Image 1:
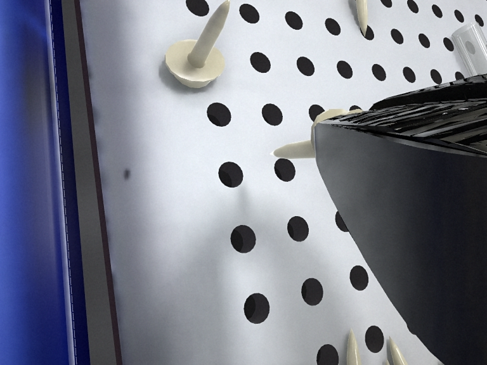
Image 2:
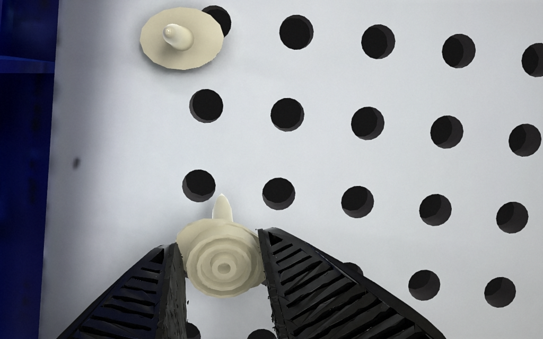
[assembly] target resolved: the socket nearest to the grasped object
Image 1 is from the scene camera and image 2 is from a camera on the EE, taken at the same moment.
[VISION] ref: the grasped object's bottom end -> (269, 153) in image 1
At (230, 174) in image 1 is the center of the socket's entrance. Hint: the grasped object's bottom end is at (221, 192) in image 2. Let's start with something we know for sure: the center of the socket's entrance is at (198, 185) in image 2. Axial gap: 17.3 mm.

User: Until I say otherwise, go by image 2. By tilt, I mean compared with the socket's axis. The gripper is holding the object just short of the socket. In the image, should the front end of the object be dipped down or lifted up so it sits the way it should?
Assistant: down
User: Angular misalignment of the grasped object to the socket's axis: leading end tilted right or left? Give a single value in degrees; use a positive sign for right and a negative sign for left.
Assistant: -3.1
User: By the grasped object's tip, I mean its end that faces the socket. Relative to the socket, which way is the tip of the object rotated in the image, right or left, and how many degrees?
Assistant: Left, 3.1 degrees
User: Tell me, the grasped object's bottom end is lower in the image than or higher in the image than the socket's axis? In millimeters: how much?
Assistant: Higher, 1.0 mm
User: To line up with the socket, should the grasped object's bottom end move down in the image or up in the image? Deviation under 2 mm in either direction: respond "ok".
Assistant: ok
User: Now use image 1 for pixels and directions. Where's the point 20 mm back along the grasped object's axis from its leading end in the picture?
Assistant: (310, 149)
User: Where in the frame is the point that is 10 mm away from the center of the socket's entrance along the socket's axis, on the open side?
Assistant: (242, 166)
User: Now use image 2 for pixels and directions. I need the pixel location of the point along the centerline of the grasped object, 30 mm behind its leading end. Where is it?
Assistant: (223, 248)
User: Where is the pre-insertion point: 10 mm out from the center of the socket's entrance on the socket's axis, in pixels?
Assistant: (196, 191)
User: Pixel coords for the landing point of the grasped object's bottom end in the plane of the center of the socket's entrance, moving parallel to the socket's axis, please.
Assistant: (224, 182)
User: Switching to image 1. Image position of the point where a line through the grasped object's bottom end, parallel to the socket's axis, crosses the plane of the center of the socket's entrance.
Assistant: (247, 168)
